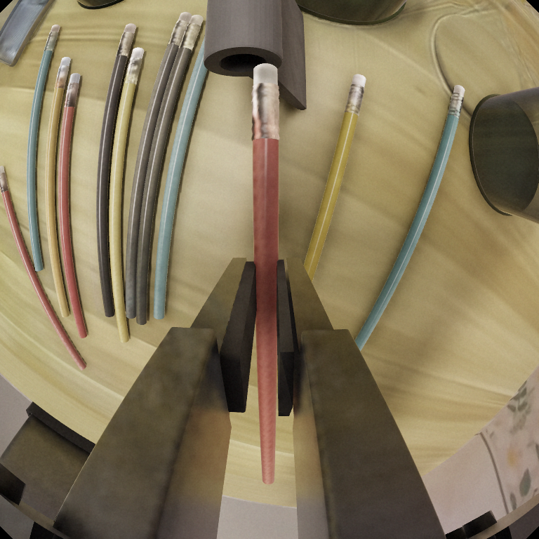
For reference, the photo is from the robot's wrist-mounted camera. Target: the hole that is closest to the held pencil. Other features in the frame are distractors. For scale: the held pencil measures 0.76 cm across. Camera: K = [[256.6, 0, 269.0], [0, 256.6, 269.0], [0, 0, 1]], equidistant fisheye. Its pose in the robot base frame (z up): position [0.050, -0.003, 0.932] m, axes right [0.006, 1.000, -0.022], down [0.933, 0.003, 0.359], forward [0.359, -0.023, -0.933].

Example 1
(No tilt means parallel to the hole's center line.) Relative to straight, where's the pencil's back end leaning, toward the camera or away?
It's leaning toward the camera.
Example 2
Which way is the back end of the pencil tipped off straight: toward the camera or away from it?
The back end is tipped toward the camera.
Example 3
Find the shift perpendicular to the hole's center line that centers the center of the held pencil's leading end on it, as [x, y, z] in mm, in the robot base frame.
[0.0, -6.2, 0.7]
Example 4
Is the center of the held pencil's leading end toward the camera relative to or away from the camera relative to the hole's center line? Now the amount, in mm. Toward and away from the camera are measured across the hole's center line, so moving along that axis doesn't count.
Away, 0.2 mm
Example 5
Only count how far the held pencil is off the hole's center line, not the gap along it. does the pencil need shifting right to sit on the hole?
no
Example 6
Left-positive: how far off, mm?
-6.3 mm
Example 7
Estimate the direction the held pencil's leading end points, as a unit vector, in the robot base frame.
[-1.00, 0.00, -0.06]
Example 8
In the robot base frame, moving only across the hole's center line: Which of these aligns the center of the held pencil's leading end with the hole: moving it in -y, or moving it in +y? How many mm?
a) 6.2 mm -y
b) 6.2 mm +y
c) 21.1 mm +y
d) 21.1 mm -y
a
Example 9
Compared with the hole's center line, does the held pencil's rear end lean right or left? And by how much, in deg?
0 degrees
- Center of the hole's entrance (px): [242, 63]
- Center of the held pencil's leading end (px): [265, 67]
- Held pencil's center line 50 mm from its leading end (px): [265, 238]
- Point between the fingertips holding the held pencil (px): [266, 282]
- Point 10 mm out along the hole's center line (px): [242, 94]
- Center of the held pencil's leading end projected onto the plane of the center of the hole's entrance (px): [265, 63]
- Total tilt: 3 degrees
